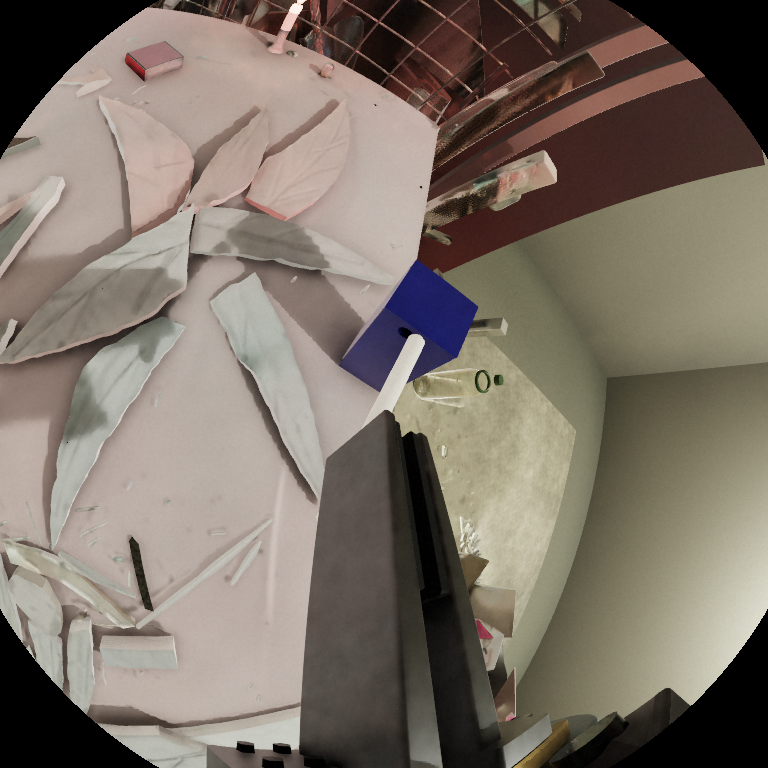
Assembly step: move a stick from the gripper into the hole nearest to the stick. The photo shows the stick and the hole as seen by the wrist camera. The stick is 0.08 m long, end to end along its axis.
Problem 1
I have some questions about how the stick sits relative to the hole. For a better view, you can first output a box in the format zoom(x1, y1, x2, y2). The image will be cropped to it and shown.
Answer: zoom(360, 300, 480, 420)
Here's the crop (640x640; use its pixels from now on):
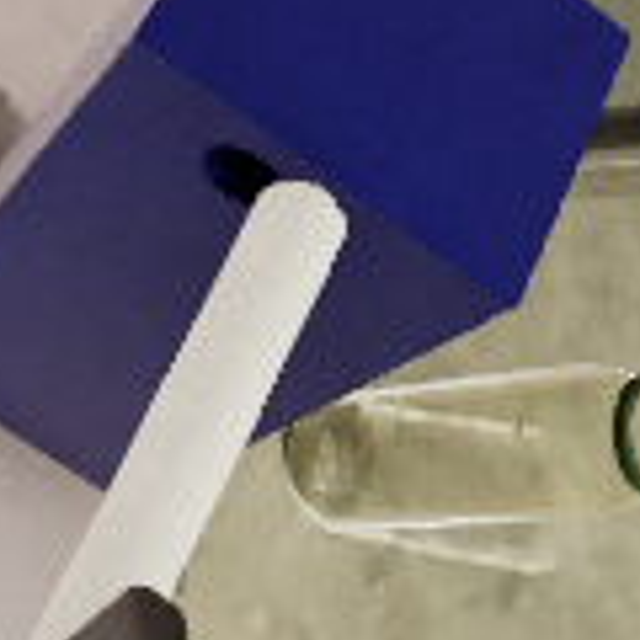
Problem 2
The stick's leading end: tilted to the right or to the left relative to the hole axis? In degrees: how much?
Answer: left, 2°
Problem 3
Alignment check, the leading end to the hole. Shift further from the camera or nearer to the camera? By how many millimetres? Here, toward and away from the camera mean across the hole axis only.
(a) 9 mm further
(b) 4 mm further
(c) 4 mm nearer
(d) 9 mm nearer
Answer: a
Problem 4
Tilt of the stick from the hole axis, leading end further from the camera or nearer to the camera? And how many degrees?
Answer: nearer, 3°
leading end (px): [311, 197]
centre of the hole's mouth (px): [242, 177]
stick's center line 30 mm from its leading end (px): [139, 541]
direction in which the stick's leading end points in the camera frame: [0.43, -0.84, 0.32]
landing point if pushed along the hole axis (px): [333, 156]
